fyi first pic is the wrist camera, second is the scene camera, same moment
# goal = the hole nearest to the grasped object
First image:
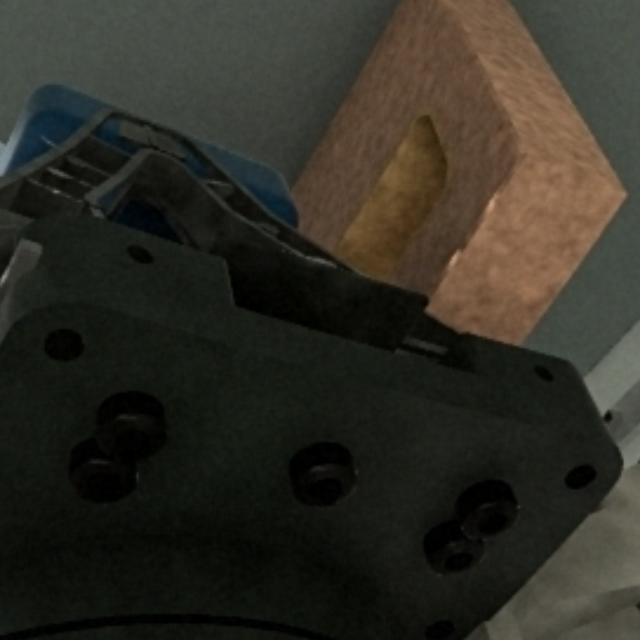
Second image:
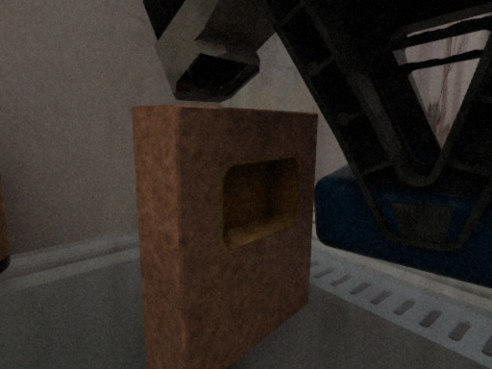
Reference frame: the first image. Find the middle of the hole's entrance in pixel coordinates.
(383, 226)
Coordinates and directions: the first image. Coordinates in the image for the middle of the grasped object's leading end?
(257, 276)
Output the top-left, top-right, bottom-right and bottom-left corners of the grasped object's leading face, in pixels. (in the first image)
(290, 176), (309, 221), (223, 378), (212, 324)
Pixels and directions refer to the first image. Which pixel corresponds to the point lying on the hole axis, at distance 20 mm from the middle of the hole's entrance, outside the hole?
(282, 187)
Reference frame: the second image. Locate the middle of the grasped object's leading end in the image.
(336, 195)
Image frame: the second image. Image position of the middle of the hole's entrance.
(265, 199)
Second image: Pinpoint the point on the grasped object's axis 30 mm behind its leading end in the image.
(440, 210)
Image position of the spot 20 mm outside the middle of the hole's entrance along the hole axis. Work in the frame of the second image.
(321, 210)
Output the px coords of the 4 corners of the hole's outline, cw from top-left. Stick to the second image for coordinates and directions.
(222, 166), (299, 156), (297, 222), (222, 253)
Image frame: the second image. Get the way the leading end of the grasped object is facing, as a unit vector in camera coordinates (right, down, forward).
[-0.75, -0.11, 0.66]
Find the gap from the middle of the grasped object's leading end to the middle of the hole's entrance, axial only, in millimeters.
15.6 mm
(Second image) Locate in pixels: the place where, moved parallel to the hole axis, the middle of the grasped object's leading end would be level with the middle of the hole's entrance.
(296, 188)
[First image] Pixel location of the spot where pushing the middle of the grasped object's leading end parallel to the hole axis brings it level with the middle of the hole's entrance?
(334, 304)
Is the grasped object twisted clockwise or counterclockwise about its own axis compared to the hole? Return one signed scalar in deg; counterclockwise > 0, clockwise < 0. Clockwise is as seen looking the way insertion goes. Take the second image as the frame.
+9.3
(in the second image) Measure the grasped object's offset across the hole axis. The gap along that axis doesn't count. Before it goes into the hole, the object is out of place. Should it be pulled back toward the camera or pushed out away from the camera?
Pulled back
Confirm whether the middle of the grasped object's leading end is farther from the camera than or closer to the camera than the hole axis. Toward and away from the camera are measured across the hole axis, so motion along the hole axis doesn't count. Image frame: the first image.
Farther
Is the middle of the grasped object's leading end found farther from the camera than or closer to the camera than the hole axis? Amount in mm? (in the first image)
Farther, 8.4 mm
